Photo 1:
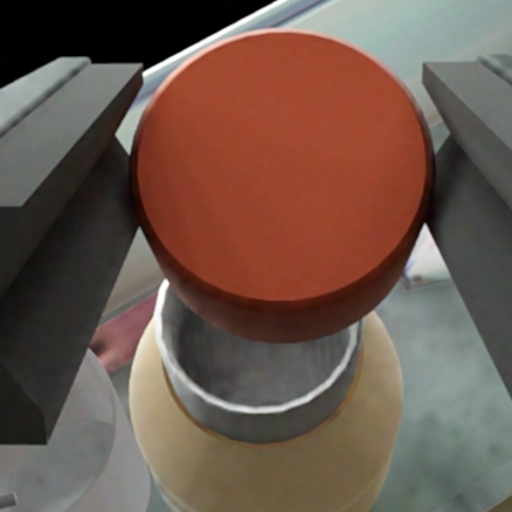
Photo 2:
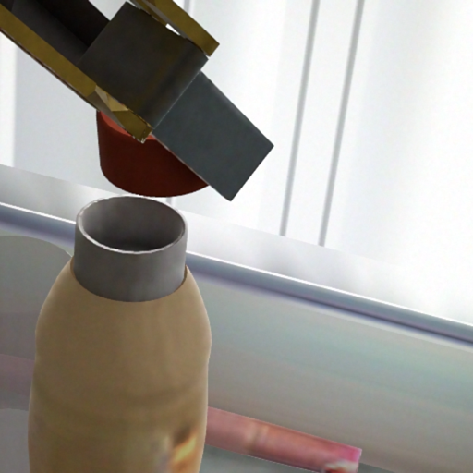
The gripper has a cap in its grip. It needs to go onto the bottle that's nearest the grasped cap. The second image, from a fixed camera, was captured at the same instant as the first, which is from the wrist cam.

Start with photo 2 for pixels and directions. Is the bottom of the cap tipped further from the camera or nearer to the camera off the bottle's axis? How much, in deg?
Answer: further, 5 deg
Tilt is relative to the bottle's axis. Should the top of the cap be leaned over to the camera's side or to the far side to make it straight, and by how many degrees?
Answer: To the far side, 5 degrees.
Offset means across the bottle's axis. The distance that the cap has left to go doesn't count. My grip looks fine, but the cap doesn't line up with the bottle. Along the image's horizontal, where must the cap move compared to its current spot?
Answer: To the left of it.
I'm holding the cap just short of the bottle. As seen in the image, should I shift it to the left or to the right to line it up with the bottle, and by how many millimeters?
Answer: To the left, 8 mm
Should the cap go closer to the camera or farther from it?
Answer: Closer
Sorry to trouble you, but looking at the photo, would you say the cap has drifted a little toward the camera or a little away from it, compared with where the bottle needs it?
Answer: away
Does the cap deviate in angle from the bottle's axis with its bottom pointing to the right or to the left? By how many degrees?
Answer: right, 7 deg
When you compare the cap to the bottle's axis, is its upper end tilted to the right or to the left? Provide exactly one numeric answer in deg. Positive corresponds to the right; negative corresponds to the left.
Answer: -7
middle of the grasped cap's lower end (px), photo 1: (281, 212)
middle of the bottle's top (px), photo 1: (258, 315)
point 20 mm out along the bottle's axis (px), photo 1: (255, 268)
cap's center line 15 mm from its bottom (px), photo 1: (280, 175)
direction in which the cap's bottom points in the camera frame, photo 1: [0.06, 0.25, 0.97]
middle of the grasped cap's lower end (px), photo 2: (164, 159)
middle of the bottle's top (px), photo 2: (132, 223)
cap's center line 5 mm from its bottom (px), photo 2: (163, 146)
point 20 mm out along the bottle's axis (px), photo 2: (136, 169)
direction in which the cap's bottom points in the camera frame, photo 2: [0.01, 0.79, 0.62]
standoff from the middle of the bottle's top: 23 mm
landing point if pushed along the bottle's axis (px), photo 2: (158, 222)
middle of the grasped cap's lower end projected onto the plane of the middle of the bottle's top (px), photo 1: (282, 275)
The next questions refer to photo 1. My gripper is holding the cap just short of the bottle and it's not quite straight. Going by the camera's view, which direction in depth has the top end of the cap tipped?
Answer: Toward the camera
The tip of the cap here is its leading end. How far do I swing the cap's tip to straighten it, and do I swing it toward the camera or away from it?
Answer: 8°, toward the camera
